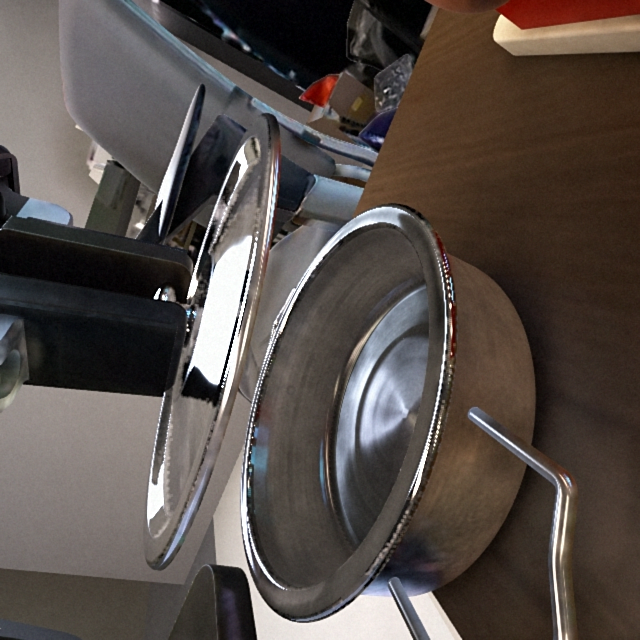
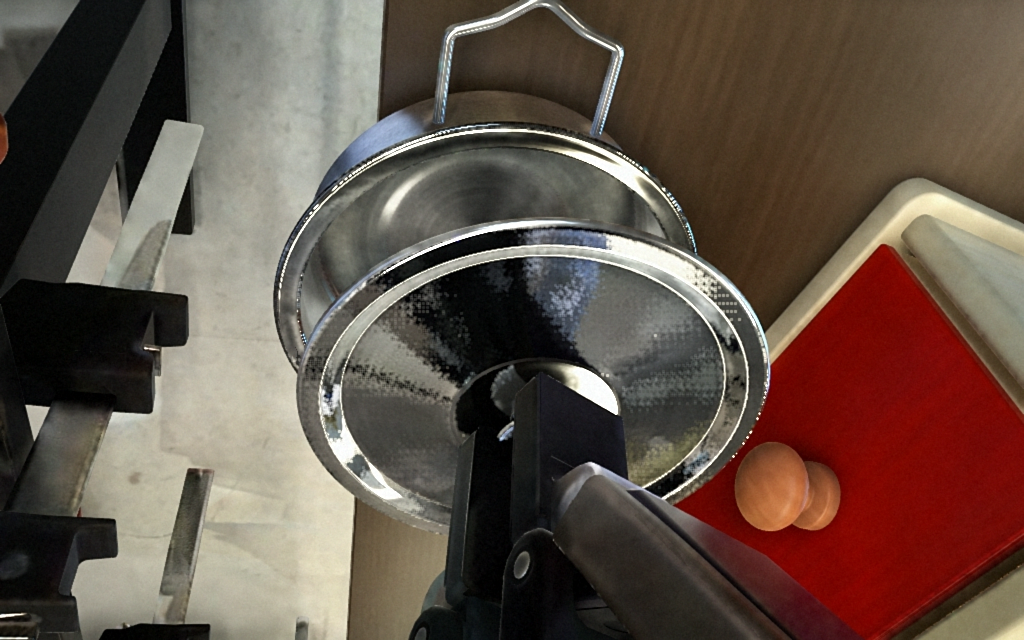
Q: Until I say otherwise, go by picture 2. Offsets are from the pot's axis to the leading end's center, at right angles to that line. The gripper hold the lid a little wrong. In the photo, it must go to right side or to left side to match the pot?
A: Left side
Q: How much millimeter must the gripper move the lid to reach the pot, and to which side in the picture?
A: 5.6 mm to the left
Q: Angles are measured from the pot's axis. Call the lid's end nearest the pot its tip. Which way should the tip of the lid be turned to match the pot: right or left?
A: Left
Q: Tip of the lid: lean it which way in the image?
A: Left
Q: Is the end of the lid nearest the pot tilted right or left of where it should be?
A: right
